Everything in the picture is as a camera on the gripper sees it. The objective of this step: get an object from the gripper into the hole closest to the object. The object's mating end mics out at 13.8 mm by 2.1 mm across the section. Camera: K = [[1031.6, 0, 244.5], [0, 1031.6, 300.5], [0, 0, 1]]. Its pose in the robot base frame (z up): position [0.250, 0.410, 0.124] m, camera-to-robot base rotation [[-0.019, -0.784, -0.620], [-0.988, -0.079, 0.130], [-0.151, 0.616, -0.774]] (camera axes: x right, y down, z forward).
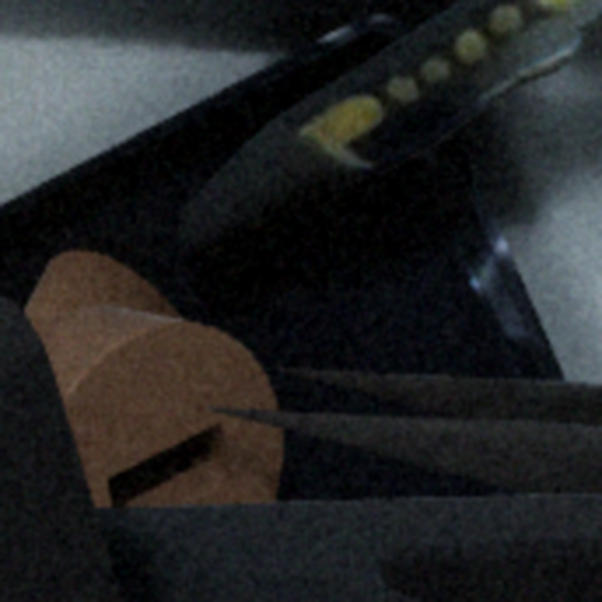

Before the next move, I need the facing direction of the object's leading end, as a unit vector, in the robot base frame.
[-0.36, 0.82, -0.44]

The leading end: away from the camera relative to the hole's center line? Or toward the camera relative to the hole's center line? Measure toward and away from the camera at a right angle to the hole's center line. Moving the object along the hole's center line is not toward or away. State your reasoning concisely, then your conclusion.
Leading end at (244, 388), hole at (171, 474)
Gap along the axis ≈ 5.9 mm
Pushed straight in, it lands at (216, 380)
Its miss has a component of 12.6 px away from the camera
Scale that way ≈ 5.8 px/mm
Offset = 12.6 / 5.8 = 2.2 mm
Answer: Away

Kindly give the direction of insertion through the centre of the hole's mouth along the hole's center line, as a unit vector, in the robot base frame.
[-0.37, 0.74, -0.56]

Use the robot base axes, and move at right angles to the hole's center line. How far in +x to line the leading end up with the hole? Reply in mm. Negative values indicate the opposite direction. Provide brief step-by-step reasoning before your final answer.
Move down in the image ≈ 13.6 mm, along [-0.65, 0.22, 0.73]
Move away from the camera ≈ -2.2 mm, along [-0.66, -0.63, -0.40]
x: 13.6 × -0.65 + -2.2 × -0.66 = -7.4 mm
Answer: -7.4

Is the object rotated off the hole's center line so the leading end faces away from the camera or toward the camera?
Toward

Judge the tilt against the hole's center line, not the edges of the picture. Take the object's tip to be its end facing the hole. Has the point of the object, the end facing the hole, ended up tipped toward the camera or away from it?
Toward the camera

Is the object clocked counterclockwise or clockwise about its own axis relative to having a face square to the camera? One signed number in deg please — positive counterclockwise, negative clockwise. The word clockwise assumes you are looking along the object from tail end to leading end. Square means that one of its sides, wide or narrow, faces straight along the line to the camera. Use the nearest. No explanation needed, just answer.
+28

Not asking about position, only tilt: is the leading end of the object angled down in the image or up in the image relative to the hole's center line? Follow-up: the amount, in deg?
Down, 5 degrees

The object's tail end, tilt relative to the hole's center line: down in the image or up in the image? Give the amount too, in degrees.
Up, 5 degrees

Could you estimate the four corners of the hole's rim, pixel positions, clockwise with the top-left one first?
(105, 479), (221, 421), (231, 469), (117, 530)

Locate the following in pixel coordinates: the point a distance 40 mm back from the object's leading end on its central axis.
(529, 432)

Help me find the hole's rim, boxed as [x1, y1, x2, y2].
[105, 421, 231, 530]
